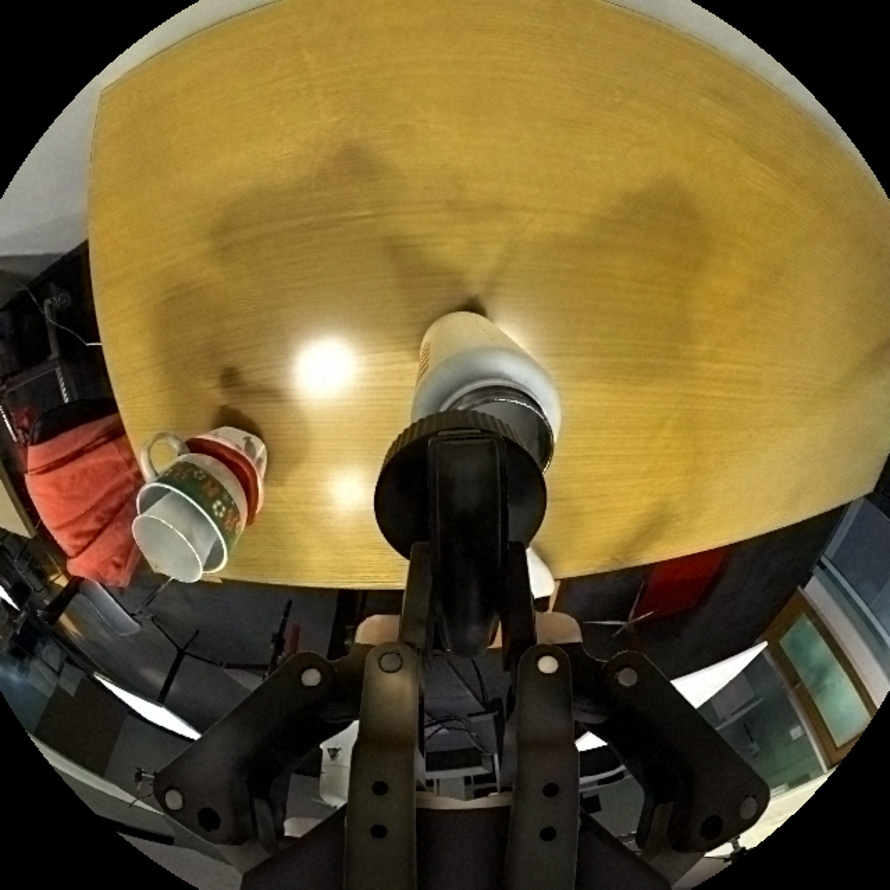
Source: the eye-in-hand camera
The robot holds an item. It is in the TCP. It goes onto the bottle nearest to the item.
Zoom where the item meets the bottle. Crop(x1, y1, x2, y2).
crop(210, 310, 580, 680)
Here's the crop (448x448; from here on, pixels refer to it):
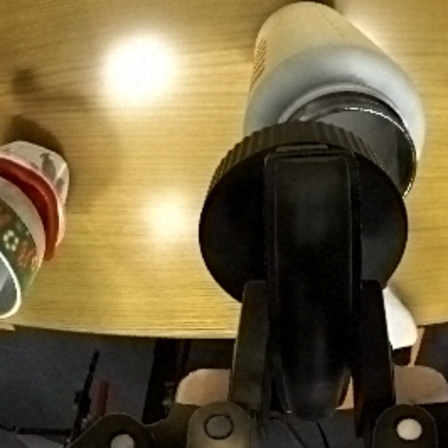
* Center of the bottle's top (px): (348, 174)
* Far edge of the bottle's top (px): (359, 230)
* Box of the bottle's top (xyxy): [277, 106, 417, 231]
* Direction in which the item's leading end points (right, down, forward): [-0.02, -0.40, 0.91]
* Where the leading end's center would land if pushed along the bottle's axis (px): (297, 180)
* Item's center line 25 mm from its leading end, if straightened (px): (306, 252)
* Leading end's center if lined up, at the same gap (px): (358, 201)
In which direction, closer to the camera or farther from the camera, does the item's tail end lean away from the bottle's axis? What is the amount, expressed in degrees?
4 degrees closer
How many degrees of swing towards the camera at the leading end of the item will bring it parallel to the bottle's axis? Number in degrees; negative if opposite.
4
